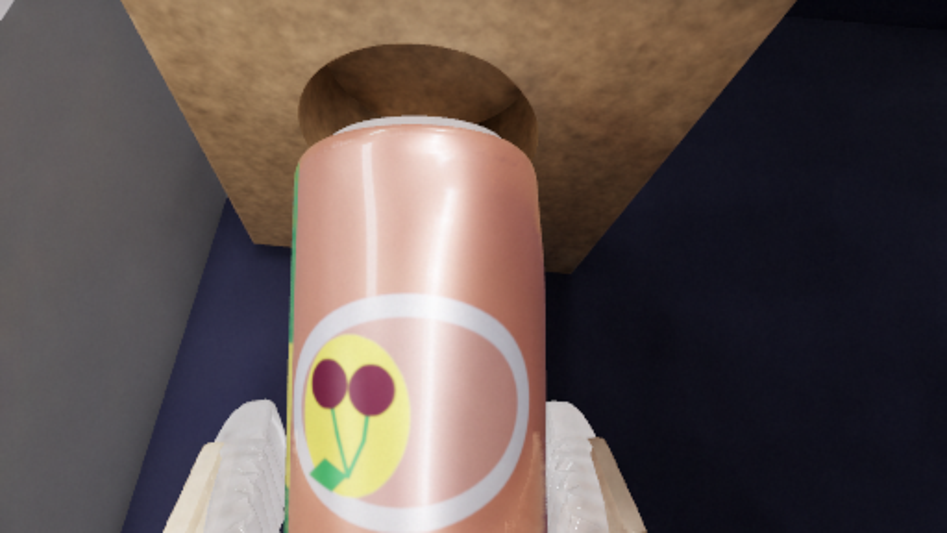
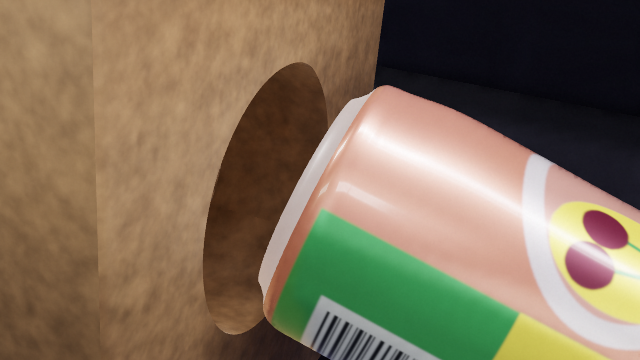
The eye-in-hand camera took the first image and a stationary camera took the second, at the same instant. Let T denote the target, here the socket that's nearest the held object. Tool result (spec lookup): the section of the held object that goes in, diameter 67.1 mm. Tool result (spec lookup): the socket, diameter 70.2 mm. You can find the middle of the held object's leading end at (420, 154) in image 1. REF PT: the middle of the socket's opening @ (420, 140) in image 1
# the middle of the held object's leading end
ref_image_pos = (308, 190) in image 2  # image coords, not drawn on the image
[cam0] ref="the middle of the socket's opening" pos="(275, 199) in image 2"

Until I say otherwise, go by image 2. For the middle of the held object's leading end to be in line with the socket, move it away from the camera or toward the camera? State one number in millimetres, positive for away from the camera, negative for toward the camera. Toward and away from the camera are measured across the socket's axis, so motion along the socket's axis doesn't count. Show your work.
Image 2: leading end at (308, 190), socket at (275, 199)
Image 1: leading end at (420, 154), socket at (420, 140)
Let g be the gap along the axis, d the offset away from image 2's camera, and s the offset downward in image 2
s ≈ -4.3 mm
In image 2 it looks 7.4 mm out along the axis: 0.93 g + 0.37 d = 7.4
In image 1 it looks 0.3 mm across the axis (right is positive): 0.9 d - 0.43 s = 0.3
Solving: g = 8.6 mm, d = -1.7 mm
Final answer: 1.7

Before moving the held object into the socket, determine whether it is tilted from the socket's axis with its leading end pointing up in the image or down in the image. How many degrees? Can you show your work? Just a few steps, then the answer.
Leading end at (308, 190)
50 mm back along its center line: (490, 286)
If it were straight, that would be at (510, 242)
The difference has a component of 48.8 px down in the image
At about 4.28 px/mm, that's 48.8 / 4.28 = 11.4 mm
Its rear end leans asin(11.4 / 50) = 13° that way, so its leading end points up in the image
Final answer: 13° up

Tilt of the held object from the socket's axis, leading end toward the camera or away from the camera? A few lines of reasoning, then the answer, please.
If it were straight, the held object would be seen about 71° from end-on
It's seen about 83° from end-on
Its rear end leans 83 - 71 = 12° away from the camera, so its leading end points toward the camera
Final answer: toward

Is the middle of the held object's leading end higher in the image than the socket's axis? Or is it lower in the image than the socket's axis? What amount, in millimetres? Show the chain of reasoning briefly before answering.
Leading end at (308, 190), socket at (275, 199)
Gap along the axis ≈ 8.7 mm
Pushed straight in, it lands at (276, 182)
Its miss has a component of 16.9 px up in the image
Scale that way ≈ 3.94 px/mm
Offset = 16.9 / 3.94 = 4.3 mm
Final answer: 4.3 mm higher
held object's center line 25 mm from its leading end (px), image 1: (420, 241)
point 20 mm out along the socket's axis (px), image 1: (415, 196)
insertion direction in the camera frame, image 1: [0.03, -0.90, 0.42]
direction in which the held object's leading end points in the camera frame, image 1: [-0.01, -0.99, 0.13]
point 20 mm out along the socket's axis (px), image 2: (348, 218)
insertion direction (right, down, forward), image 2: [-0.92, -0.23, 0.32]
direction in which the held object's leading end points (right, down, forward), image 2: [-0.88, -0.46, 0.11]
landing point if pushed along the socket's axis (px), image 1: (422, 130)
